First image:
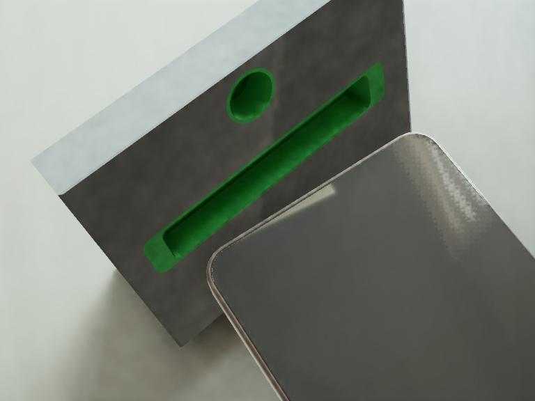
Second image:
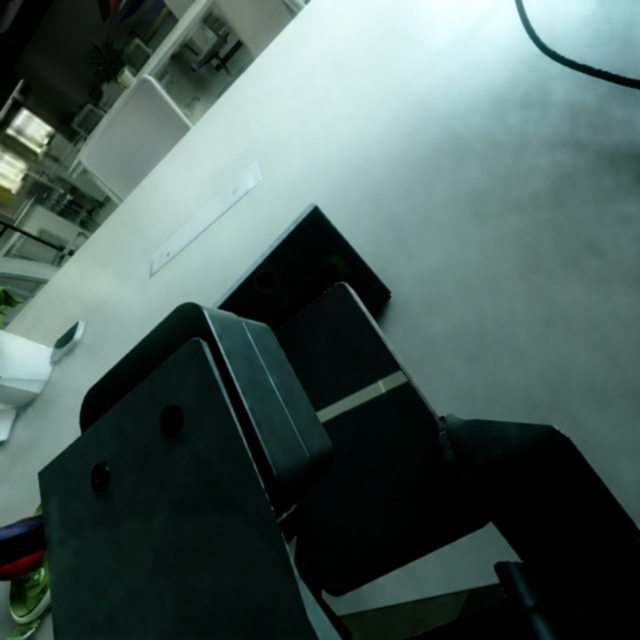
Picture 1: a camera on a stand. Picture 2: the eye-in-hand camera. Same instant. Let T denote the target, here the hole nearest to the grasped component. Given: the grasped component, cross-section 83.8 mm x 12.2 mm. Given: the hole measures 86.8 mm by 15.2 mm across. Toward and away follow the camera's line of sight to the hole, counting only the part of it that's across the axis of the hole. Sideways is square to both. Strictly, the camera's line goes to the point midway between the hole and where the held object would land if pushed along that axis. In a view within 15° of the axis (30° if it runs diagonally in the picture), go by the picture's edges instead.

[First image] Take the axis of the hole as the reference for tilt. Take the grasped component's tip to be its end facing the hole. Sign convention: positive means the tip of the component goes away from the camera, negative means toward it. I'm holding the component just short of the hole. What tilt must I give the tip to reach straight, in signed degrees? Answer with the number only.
16

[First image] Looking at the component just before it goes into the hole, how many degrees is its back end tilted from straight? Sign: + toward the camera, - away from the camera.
-16°

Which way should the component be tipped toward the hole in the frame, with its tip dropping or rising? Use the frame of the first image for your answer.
dropping
